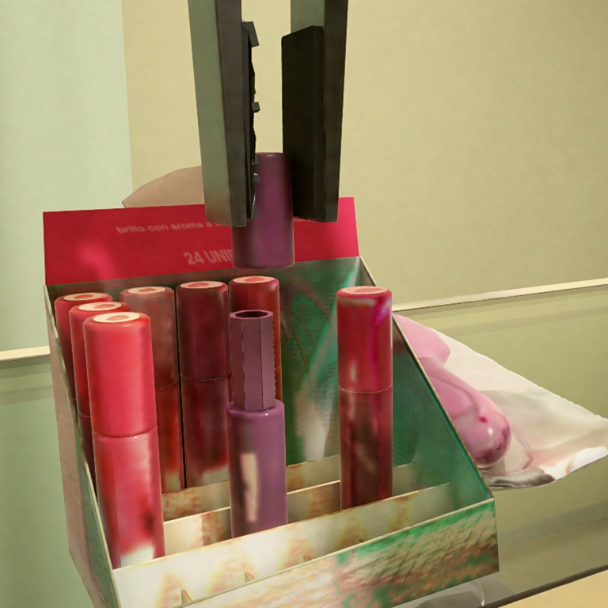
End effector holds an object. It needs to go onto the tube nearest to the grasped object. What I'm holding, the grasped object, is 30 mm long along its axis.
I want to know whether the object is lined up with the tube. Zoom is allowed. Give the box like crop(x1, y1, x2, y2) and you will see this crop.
crop(120, 110, 410, 400)
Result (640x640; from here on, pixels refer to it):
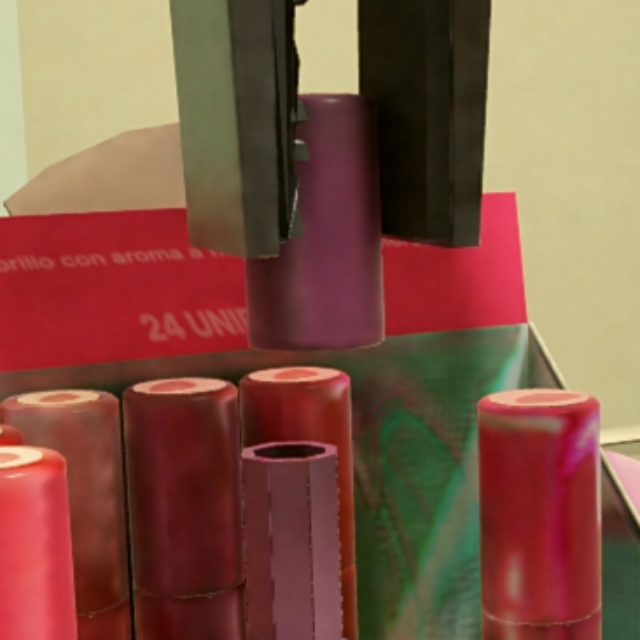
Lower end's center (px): (316, 345)
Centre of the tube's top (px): (289, 451)
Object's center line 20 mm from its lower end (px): (309, 182)
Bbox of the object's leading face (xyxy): [248, 338, 384, 352]
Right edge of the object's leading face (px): (384, 342)
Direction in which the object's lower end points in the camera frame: [0.03, 0.99, 0.14]
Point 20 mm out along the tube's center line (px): (283, 295)
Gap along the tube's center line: 14.2 mm
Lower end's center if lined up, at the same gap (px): (285, 341)
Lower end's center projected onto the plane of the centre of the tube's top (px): (320, 457)
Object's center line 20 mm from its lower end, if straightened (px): (310, 182)
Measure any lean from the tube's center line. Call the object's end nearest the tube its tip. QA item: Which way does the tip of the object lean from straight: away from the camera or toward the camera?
The tip leans 3° toward the camera.
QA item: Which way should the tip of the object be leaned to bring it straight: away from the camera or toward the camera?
The tip should be leaned 3° away from the camera.
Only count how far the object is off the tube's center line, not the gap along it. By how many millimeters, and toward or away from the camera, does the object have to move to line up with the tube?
4.7 mm away from the camera.
